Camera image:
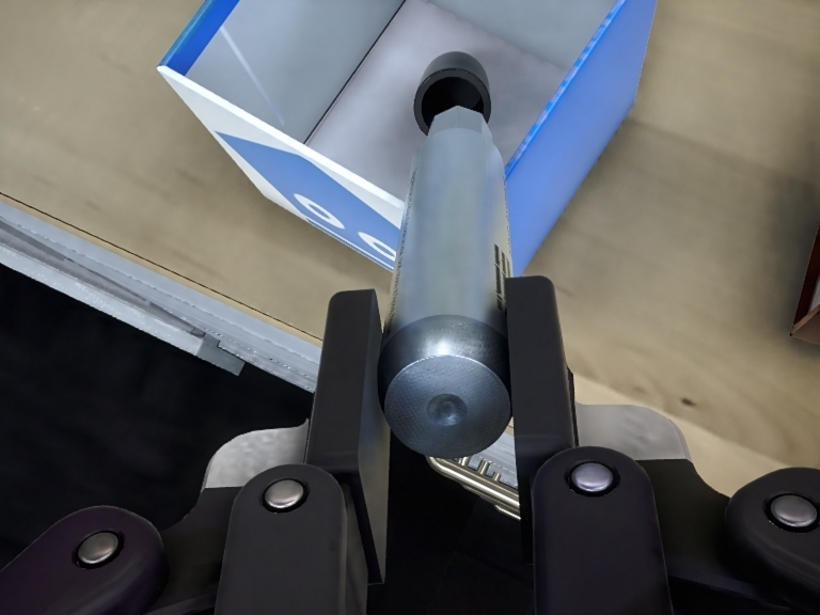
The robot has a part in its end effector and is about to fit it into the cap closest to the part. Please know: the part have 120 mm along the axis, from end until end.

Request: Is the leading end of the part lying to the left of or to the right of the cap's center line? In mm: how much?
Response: 3 mm right
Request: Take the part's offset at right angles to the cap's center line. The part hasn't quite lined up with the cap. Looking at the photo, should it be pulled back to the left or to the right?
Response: It should be pulled back to the left.
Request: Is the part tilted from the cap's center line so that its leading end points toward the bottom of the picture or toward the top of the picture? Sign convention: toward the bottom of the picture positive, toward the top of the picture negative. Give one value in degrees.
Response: -4.0
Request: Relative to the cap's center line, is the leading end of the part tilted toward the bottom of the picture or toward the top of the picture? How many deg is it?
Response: 4.0° up
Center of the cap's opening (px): [452, 108]
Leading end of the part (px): [459, 137]
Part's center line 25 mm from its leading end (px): [457, 173]
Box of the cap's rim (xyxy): [421, 76, 483, 138]
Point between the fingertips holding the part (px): [448, 340]
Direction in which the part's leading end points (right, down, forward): [0.06, -0.48, 0.87]
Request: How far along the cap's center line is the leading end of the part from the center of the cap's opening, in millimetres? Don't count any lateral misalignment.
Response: Unclear when looking along the axis: about 30 to 58 mm. A side view would settle it.
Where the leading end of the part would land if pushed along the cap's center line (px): [461, 106]
